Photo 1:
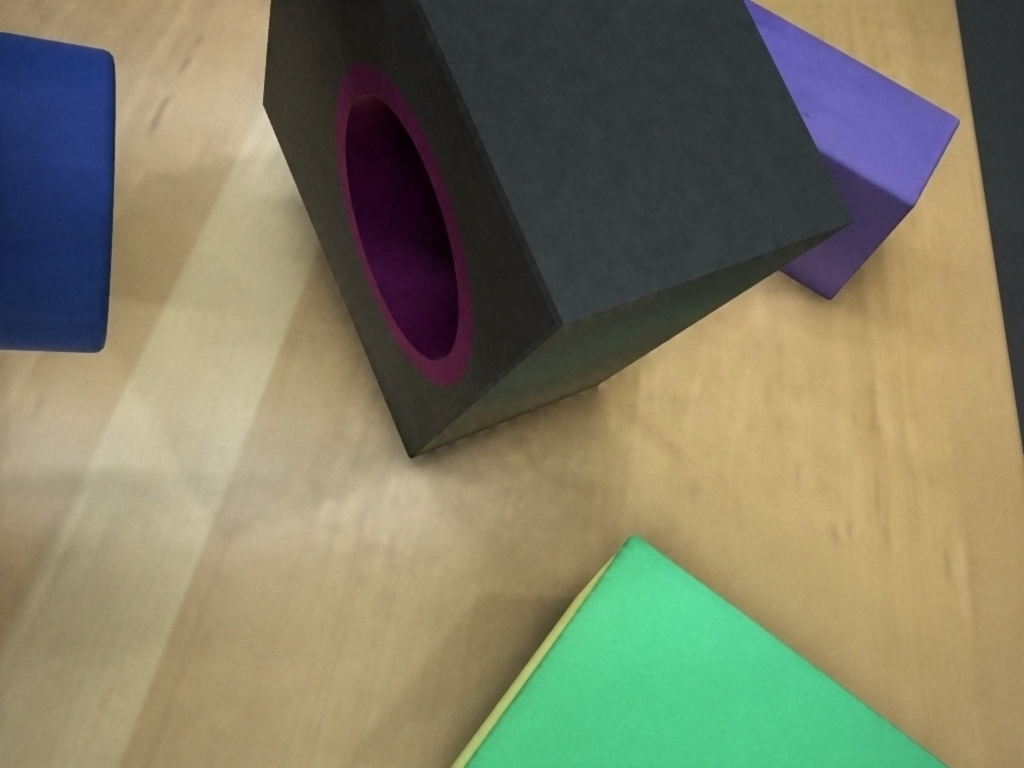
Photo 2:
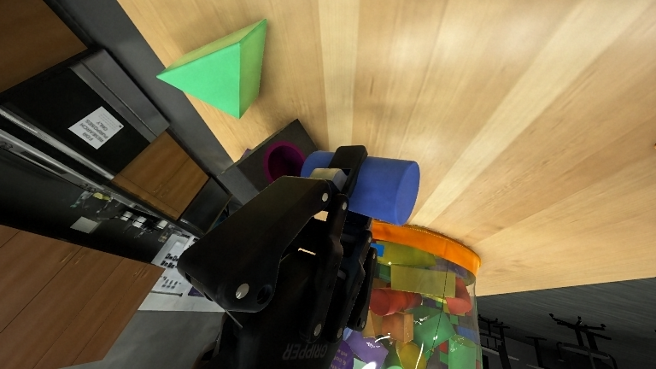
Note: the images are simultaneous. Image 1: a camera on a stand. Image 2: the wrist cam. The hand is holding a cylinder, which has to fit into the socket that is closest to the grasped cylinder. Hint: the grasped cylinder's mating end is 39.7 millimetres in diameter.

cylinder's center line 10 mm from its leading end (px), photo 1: (24, 197)
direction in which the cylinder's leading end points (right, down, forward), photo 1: [0.89, 0.03, 0.45]
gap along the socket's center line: 40 mm
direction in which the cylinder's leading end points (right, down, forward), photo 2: [-0.77, -0.20, 0.61]
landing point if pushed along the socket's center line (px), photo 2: (289, 182)
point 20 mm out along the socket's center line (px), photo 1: (277, 267)
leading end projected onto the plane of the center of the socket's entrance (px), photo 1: (381, 142)
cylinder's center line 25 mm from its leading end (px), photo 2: (341, 180)
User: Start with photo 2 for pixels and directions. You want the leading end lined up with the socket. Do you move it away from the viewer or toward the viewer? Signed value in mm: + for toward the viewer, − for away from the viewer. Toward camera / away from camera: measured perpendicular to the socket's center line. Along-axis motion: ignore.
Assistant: -5
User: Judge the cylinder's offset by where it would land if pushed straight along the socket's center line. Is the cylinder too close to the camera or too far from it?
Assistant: Too close
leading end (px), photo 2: (317, 174)
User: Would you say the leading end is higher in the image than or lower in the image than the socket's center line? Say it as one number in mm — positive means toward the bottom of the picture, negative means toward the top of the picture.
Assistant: 14
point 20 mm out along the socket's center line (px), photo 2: (300, 162)
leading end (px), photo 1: (109, 206)
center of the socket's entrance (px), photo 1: (397, 233)
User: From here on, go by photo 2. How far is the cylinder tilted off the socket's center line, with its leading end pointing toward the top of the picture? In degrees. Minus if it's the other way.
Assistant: 21
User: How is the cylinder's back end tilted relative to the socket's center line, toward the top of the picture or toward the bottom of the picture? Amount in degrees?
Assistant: 21° down
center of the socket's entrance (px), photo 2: (288, 167)
